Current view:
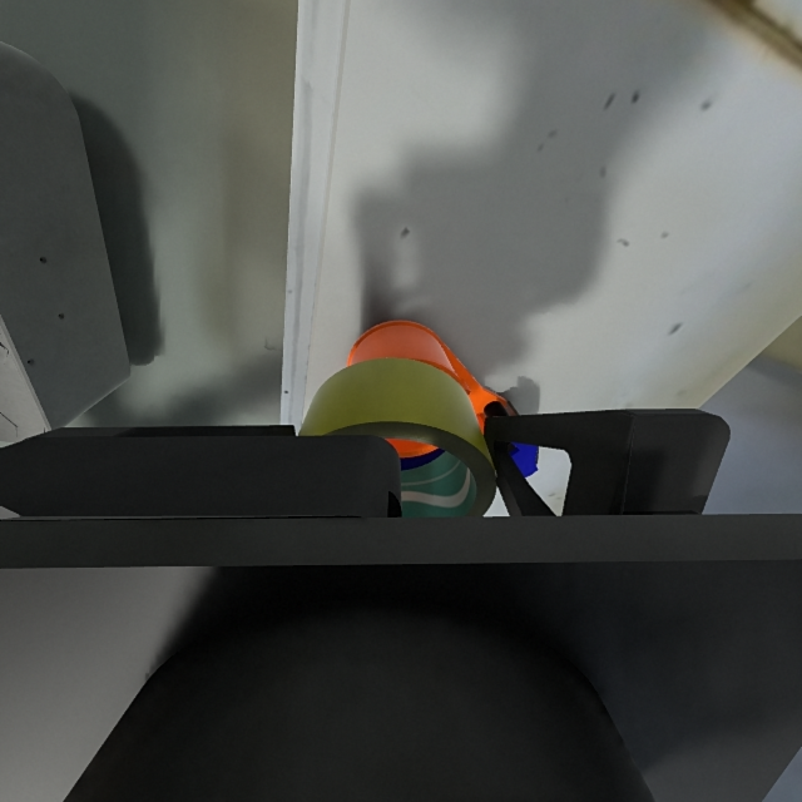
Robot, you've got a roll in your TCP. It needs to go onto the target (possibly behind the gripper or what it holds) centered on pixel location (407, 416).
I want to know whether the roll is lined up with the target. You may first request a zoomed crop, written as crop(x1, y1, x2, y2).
crop(290, 290, 570, 570)
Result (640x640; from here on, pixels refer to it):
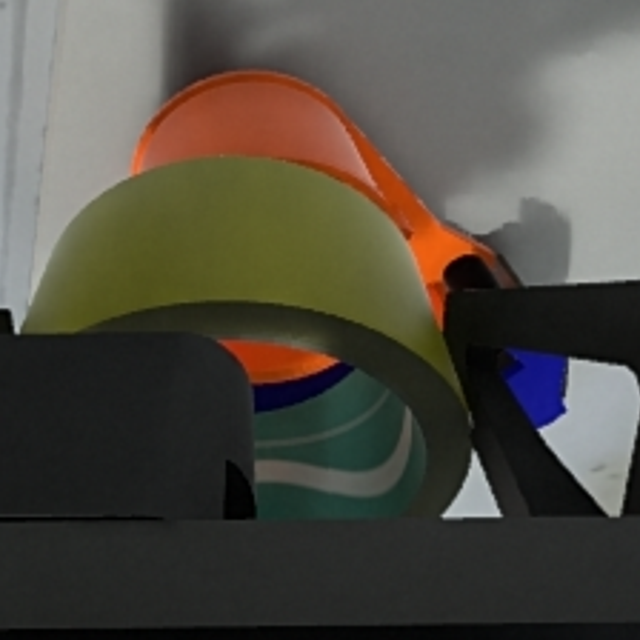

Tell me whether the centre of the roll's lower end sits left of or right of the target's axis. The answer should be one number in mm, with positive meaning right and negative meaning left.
-10.3

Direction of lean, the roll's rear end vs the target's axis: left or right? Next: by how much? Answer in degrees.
Left, 5 deg

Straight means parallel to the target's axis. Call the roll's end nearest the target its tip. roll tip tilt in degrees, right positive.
5

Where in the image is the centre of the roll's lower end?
(233, 318)

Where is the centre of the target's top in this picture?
(269, 289)

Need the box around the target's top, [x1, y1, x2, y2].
[127, 164, 406, 385]

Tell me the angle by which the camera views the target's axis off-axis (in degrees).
40 deg

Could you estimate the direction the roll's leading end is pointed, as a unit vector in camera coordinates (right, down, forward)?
[-0.01, -0.61, 0.79]

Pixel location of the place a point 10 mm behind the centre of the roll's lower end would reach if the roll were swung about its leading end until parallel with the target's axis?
(237, 346)

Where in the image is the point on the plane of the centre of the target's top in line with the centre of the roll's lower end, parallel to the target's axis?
(231, 300)

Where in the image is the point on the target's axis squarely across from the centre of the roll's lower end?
(273, 307)
